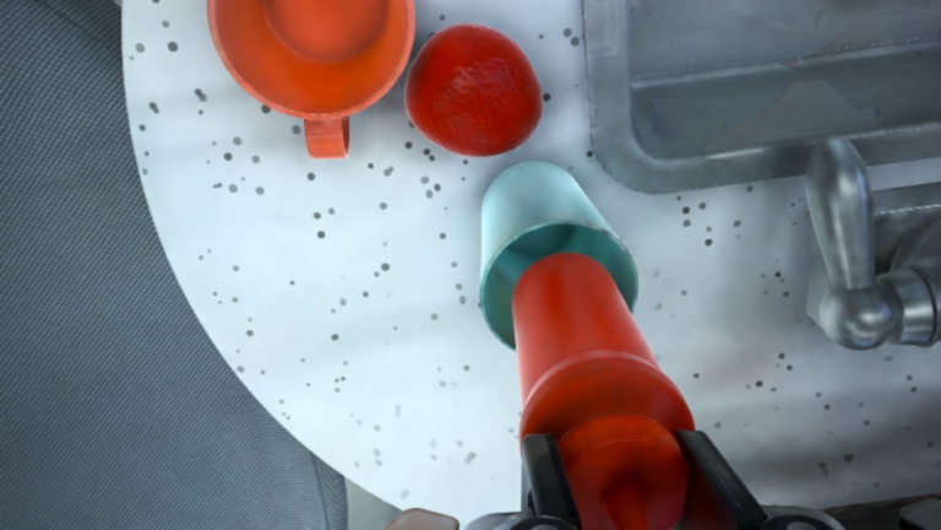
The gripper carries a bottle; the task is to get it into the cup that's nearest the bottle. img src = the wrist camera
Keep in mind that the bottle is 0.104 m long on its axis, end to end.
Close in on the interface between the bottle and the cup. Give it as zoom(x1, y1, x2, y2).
zoom(360, 0, 890, 530)
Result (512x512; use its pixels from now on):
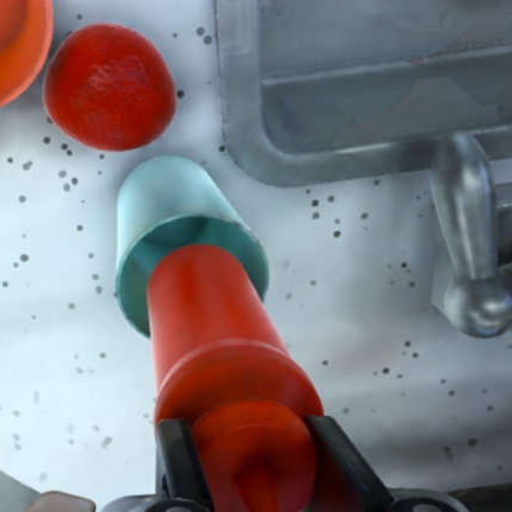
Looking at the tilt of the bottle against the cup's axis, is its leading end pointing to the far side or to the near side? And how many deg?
far side, 4 deg
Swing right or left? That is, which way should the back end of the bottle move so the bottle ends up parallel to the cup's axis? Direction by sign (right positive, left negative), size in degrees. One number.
1
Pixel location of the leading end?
(196,288)
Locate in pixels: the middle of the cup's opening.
(192,283)
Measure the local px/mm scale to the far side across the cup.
2.8
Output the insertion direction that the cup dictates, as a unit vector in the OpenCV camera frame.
[-0.05, -0.44, 0.89]
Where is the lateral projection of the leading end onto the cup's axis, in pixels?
(194,289)
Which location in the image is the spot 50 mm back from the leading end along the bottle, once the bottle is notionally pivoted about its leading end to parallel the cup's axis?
(228,385)
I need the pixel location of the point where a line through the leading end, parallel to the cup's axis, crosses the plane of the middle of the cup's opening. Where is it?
(195,283)
